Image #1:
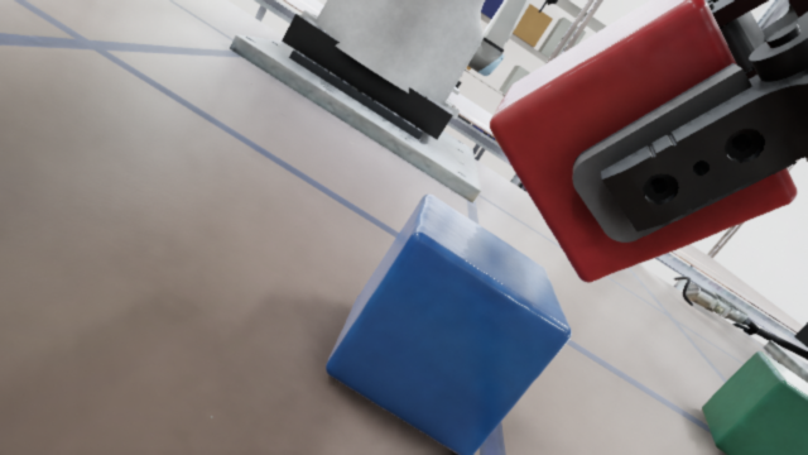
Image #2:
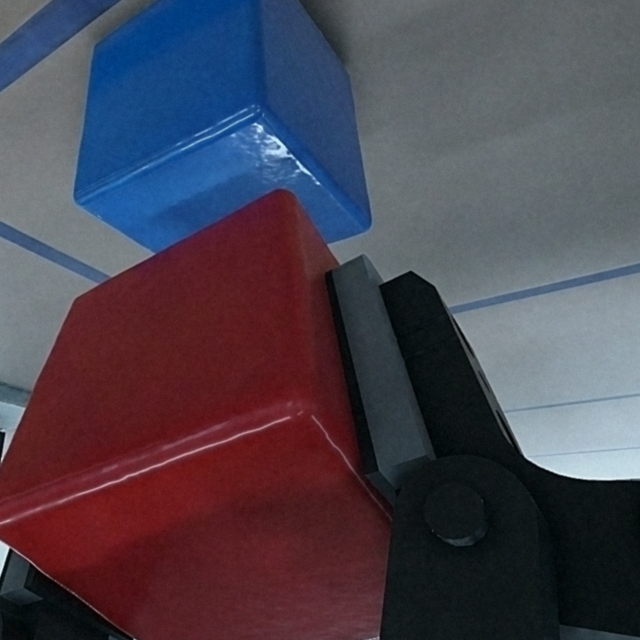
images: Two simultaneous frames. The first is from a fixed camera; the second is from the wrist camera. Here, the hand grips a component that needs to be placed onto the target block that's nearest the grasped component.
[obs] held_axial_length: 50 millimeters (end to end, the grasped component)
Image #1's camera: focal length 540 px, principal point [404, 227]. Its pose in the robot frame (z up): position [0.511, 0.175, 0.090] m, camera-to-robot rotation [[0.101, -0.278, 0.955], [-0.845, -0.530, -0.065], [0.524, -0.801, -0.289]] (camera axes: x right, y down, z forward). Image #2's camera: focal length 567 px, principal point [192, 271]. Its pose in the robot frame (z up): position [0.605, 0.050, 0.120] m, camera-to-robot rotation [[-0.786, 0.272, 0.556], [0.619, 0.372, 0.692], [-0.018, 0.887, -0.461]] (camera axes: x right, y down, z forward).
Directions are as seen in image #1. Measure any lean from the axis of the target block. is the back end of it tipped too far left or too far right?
right
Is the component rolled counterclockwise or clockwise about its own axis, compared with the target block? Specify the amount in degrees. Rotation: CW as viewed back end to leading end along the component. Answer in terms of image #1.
2° clockwise
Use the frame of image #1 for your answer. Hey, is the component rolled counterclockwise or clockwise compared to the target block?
clockwise
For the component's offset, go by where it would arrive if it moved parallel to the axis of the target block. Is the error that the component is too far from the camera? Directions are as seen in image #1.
No
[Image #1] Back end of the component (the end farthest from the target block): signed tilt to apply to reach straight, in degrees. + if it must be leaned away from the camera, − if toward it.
8°
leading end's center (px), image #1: [540, 177]
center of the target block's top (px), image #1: [491, 251]
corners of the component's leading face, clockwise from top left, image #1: [506, 88], [581, 216], [582, 288], [483, 123]
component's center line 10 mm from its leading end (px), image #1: [573, 160]
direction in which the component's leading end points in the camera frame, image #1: [-0.79, 0.42, 0.44]
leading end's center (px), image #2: [239, 330]
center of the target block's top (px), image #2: [226, 221]
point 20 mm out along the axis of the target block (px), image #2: [226, 302]
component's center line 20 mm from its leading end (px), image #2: [235, 405]
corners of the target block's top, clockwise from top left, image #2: [68, 208], [260, 111], [375, 233], [205, 287]
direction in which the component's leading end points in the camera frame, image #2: [0.10, -0.56, 0.82]
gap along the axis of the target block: 26.0 mm
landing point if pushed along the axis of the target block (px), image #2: [236, 221]
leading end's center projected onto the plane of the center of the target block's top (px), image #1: [487, 250]
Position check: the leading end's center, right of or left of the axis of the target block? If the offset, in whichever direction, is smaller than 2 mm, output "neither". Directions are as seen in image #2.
right
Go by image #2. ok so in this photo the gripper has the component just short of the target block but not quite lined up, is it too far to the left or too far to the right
too far to the right
